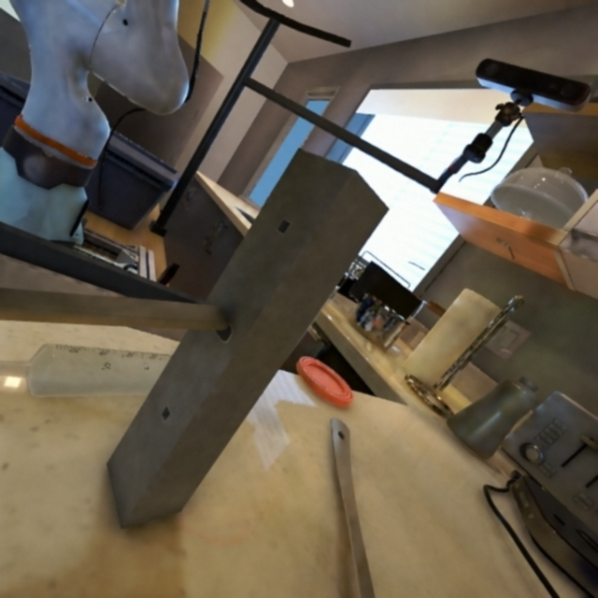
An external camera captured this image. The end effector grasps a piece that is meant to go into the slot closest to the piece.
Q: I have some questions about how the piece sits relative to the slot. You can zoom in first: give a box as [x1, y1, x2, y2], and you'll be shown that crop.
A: [80, 220, 240, 380]
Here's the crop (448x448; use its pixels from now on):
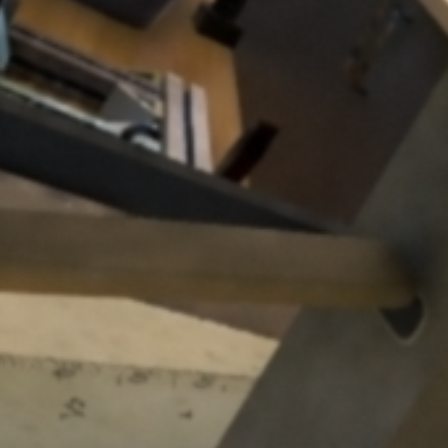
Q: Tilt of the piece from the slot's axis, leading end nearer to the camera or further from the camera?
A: Nearer
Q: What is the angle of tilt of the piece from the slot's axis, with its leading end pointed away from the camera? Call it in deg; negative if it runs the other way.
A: -3
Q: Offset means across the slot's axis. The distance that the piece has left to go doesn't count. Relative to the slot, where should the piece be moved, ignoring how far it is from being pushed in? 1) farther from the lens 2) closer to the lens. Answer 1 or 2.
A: 1
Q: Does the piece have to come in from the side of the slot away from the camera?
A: No
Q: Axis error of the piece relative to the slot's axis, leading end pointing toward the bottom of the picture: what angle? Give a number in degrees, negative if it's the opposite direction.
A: -9
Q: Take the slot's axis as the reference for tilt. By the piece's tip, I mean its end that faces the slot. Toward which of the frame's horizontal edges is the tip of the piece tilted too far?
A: Toward the top edge
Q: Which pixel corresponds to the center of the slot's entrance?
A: x=393, y=297
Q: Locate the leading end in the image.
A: x=403, y=274
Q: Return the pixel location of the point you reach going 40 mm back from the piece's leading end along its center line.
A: x=131, y=256
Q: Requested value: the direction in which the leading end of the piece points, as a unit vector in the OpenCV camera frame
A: [0.68, 0.10, 0.73]
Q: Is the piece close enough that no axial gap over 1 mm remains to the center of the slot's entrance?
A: Yes
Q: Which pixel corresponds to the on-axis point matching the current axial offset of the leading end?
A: x=392, y=296
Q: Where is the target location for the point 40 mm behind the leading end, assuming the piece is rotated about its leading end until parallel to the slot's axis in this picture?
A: x=149, y=210
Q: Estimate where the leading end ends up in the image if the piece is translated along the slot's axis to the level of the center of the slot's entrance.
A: x=404, y=274
